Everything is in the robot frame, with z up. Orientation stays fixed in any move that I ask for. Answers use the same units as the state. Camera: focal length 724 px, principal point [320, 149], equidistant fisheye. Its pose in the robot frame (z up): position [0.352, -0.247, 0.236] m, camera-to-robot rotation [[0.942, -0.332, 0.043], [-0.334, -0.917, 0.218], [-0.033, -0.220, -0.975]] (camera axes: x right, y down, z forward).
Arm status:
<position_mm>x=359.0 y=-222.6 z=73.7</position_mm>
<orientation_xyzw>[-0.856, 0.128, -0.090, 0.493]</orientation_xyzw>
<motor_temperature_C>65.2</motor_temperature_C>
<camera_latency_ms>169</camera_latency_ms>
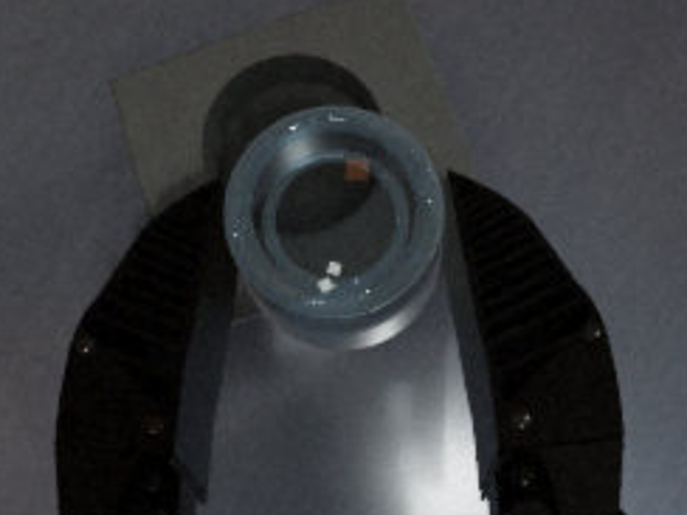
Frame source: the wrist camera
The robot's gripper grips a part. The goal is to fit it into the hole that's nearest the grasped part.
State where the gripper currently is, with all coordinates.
x=359.0 y=-222.6 z=73.7

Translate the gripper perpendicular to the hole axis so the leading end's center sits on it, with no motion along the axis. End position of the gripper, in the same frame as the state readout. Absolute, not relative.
x=356.9 y=-189.0 z=73.7

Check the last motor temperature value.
65.2 C
